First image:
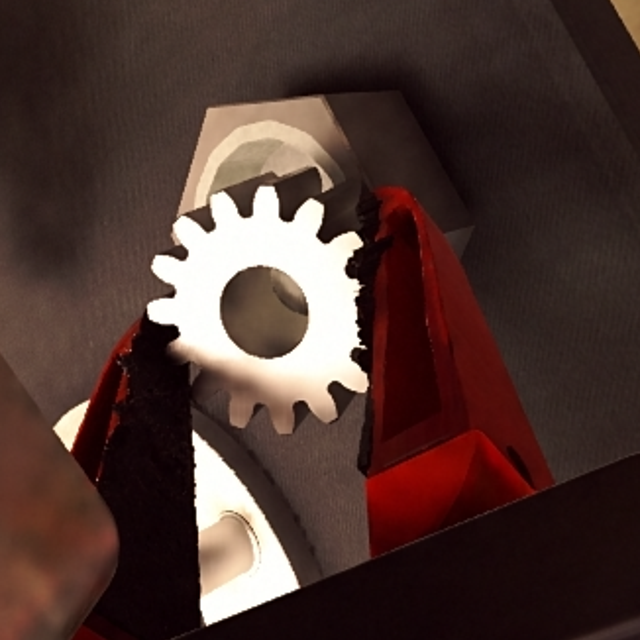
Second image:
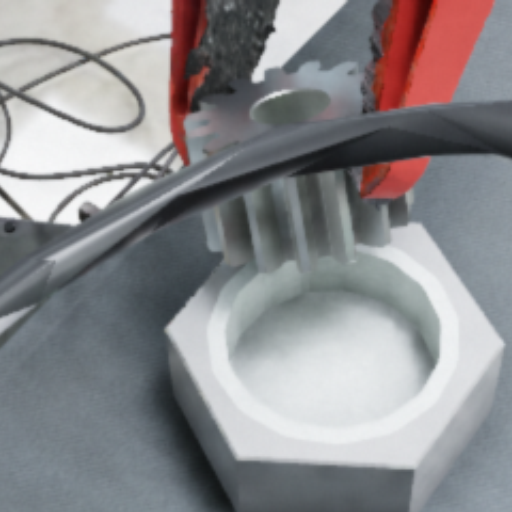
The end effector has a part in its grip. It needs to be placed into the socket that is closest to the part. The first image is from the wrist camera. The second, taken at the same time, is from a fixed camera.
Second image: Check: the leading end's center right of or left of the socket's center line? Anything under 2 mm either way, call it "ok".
Left
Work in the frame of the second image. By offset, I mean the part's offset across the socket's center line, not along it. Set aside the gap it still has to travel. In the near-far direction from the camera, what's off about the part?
It's too far from the camera.
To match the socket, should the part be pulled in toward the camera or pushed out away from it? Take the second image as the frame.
Pulled in
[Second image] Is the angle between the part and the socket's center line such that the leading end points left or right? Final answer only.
Right
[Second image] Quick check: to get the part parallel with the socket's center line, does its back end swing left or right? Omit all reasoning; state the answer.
Right
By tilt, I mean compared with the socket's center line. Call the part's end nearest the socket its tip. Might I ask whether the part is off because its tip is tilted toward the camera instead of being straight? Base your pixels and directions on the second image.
Yes
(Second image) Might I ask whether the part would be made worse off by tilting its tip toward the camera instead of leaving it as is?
Yes
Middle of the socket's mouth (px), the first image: (272, 239)
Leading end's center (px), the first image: (308, 276)
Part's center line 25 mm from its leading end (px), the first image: (264, 312)
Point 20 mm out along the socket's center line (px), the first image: (200, 255)
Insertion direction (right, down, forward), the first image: [0.65, -0.11, 0.75]
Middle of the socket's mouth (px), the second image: (332, 334)
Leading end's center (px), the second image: (309, 220)
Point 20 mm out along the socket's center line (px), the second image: (334, 275)
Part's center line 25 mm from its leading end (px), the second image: (289, 107)
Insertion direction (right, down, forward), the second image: [0.07, 0.51, 0.86]
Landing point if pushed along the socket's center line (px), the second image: (308, 254)
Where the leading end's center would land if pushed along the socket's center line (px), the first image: (346, 266)
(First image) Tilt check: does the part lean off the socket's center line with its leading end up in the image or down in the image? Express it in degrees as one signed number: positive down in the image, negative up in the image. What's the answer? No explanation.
-7
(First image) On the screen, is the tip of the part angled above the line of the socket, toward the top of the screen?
Yes
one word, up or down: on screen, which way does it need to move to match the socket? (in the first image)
up
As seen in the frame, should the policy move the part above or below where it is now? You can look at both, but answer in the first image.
Above
